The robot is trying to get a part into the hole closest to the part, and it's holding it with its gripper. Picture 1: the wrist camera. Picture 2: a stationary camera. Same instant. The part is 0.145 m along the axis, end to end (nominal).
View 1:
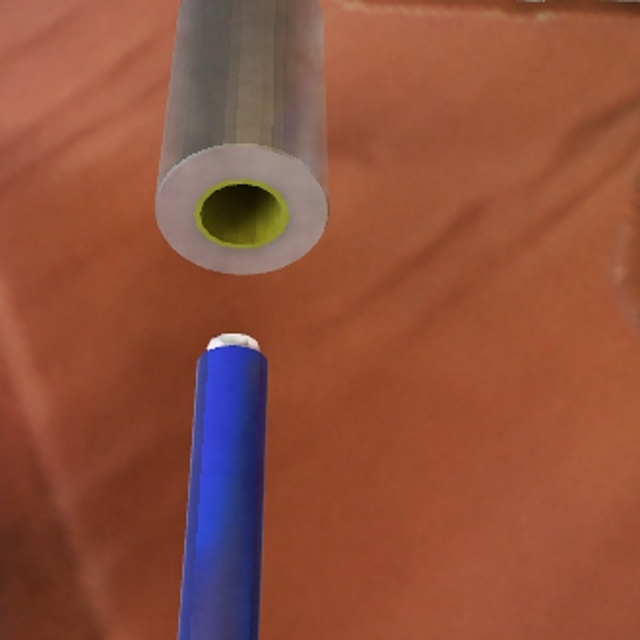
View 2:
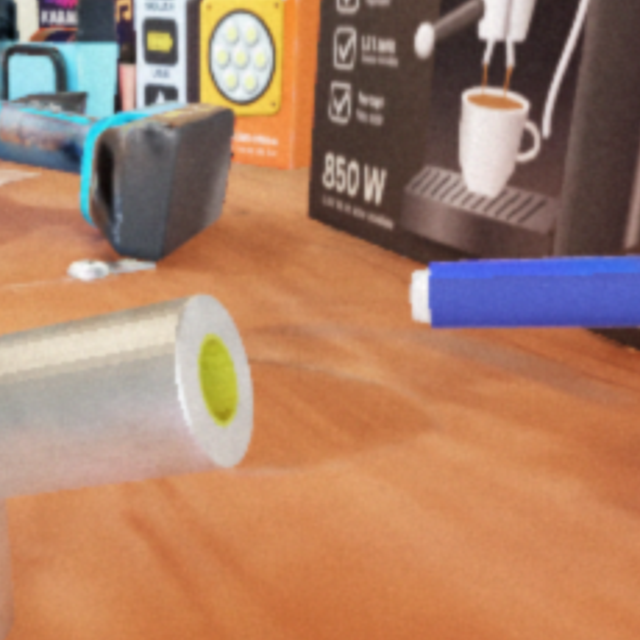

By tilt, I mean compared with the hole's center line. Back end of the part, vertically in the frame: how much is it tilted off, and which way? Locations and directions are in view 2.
9.6°, down
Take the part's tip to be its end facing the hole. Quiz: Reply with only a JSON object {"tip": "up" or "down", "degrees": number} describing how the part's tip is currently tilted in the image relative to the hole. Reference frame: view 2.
{"tip": "up", "degrees": 9.6}
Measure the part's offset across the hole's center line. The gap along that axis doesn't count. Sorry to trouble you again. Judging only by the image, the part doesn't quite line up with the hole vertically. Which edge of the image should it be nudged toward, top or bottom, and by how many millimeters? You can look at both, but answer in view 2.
Bottom, 7.3 mm
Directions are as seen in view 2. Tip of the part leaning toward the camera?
Yes
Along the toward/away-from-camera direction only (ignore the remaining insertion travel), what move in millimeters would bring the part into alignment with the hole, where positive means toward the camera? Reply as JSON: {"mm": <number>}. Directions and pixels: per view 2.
{"mm": -2.5}
